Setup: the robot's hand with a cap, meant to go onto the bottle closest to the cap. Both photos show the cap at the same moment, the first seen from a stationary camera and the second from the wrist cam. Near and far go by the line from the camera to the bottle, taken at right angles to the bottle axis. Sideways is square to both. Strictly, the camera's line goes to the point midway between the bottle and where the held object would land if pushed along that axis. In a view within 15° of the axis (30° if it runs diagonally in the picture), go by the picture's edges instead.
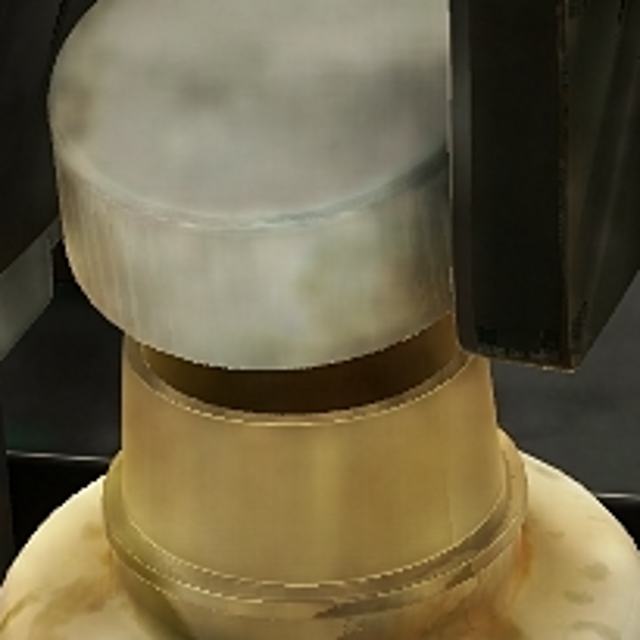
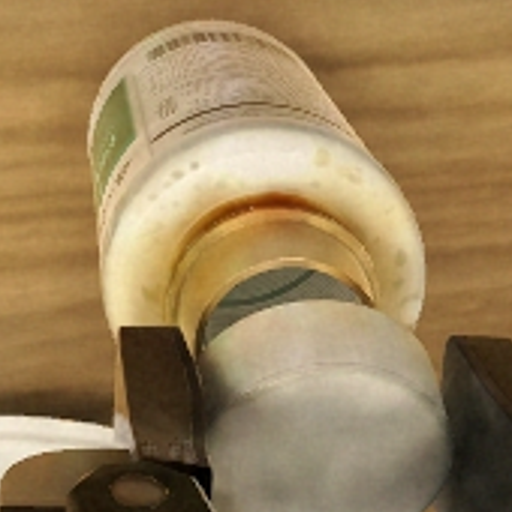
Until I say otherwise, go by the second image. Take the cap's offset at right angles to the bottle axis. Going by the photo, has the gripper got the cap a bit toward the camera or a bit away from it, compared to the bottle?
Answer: A bit away from the camera, 2 mm.
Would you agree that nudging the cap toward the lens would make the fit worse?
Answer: No
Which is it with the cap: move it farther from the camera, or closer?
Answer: Move it closer to the camera, 2 mm.
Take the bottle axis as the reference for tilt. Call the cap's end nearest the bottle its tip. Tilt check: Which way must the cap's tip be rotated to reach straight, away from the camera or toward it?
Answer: The tip must be rotated 15° away from the camera.
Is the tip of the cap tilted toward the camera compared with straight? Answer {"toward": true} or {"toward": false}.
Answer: {"toward": true}
